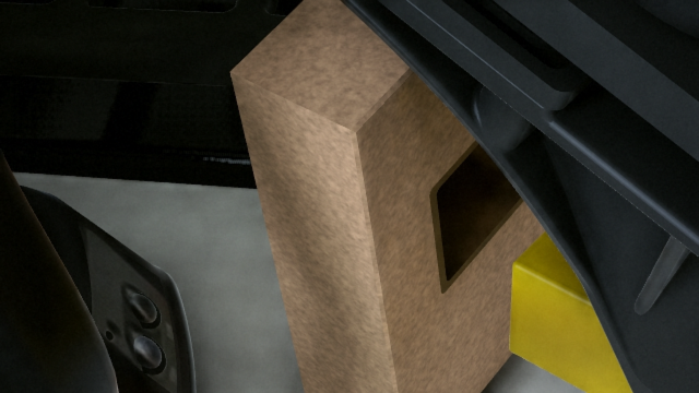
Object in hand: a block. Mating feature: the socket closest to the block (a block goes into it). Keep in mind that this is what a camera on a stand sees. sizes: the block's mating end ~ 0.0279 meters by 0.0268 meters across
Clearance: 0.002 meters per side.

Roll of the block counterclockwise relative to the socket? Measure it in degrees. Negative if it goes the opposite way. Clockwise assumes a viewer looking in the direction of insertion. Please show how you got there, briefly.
Across its leading end, its midline runs from [508, 308] to [582, 233]
Matched to the socket, that would run from [508, 314] to [582, 226]
So it's rolled about 8° clockwise
So: -8
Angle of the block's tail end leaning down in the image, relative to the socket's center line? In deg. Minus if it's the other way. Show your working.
Leading end at [546, 269]
10 mm back along its center line: [586, 290]
If it were straight, that would be at [586, 290]
The difference has a component of 0.5 px down in the image
At about 4.81 px/mm, that's 0.5 / 4.81 = 0.1 mm
Its tail end leans asin(0.1 / 10) = 1° that way, so its leading end points up in the image
So: 1
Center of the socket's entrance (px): [484, 190]
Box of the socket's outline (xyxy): [436, 95, 528, 283]
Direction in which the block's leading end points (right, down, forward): [-0.78, -0.41, 0.47]
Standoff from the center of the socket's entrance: 20.3 mm
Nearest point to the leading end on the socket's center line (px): [564, 228]
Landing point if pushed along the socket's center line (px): [467, 230]
